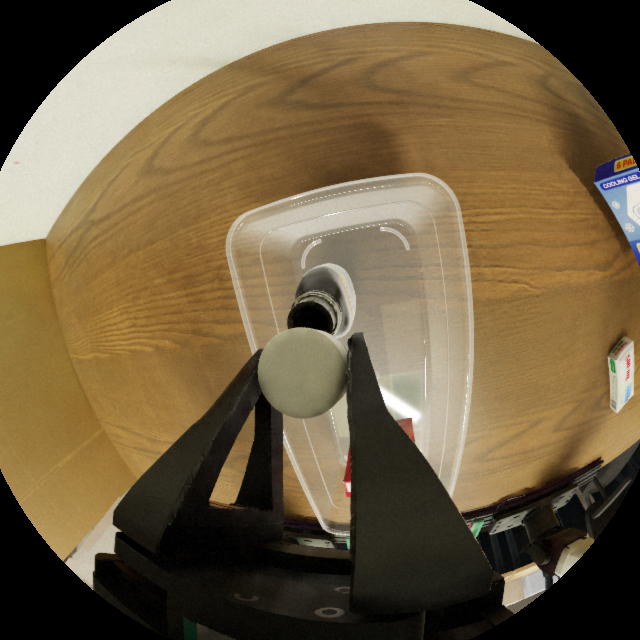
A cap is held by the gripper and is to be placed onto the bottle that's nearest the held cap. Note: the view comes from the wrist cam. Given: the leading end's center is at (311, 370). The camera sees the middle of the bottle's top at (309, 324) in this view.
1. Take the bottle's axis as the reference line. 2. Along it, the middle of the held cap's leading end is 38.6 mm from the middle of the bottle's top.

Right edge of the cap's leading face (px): (352, 373)
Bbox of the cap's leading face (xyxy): [274, 329, 352, 409]
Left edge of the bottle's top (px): (286, 323)
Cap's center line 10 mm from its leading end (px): (303, 372)
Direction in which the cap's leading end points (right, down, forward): [0.23, 0.12, 0.97]
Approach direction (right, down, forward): [0.19, -0.28, 0.94]
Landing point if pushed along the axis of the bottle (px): (328, 334)
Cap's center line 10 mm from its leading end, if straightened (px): (305, 384)

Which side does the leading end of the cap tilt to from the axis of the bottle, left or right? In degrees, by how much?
3° right

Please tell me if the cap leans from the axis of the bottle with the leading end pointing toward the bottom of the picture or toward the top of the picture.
Down

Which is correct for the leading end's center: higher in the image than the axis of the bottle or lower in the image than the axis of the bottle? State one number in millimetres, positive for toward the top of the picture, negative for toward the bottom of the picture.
-4.8

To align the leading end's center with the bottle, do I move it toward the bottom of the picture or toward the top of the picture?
Up
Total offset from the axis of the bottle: 11.2 mm
